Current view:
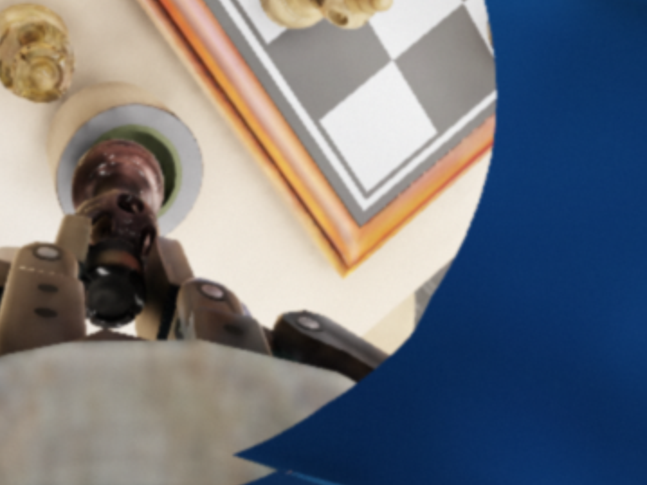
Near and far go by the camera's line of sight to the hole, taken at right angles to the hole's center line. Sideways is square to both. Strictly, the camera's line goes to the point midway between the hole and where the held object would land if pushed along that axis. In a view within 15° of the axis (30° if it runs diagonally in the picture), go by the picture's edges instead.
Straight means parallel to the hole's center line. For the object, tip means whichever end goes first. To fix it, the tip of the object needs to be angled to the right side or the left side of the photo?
It needs to be angled to the left side.

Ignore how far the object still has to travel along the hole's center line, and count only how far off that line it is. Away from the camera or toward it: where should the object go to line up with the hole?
Away from it

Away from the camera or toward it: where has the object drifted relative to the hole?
Toward it

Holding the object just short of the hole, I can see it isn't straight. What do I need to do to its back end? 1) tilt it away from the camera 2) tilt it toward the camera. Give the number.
1

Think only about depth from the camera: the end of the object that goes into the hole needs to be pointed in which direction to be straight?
Toward the camera

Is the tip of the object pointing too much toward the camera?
No

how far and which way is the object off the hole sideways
4.8 mm left

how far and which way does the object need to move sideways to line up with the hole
4.8 mm right
